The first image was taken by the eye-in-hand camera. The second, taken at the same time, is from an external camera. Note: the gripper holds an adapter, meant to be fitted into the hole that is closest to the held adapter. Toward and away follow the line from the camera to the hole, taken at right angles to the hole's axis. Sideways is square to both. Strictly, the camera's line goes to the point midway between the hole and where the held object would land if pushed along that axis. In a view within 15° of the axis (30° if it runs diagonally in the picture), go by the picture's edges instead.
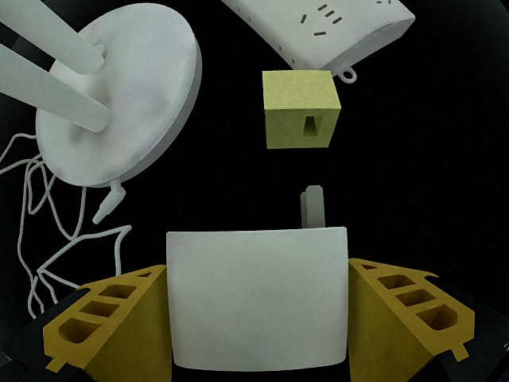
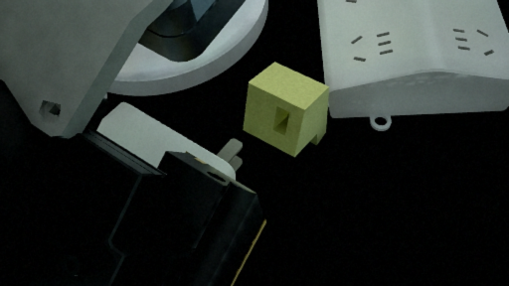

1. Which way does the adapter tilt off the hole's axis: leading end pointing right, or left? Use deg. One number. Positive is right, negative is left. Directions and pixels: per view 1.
2.3

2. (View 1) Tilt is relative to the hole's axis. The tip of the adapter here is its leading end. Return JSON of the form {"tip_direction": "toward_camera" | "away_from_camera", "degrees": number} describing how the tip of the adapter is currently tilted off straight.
{"tip_direction": "toward_camera", "degrees": 11.6}

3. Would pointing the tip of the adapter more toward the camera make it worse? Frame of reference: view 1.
Yes

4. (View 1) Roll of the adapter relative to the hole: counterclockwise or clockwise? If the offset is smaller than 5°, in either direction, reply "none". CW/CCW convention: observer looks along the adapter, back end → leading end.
none
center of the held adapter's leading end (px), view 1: (310, 189)
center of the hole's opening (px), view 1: (312, 126)
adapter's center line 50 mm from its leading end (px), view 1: (314, 313)
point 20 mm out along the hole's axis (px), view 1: (318, 165)
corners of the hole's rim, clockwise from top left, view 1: (306, 116), (322, 116), (317, 136), (302, 136)
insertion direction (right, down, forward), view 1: [-0.01, -0.92, 0.39]
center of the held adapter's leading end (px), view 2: (238, 149)
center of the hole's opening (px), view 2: (281, 121)
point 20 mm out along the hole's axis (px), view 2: (258, 141)
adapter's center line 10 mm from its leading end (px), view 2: (225, 164)
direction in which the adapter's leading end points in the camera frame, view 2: [0.56, -0.65, 0.51]
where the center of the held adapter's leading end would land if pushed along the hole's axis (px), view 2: (273, 118)
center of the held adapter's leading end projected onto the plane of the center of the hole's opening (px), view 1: (302, 127)
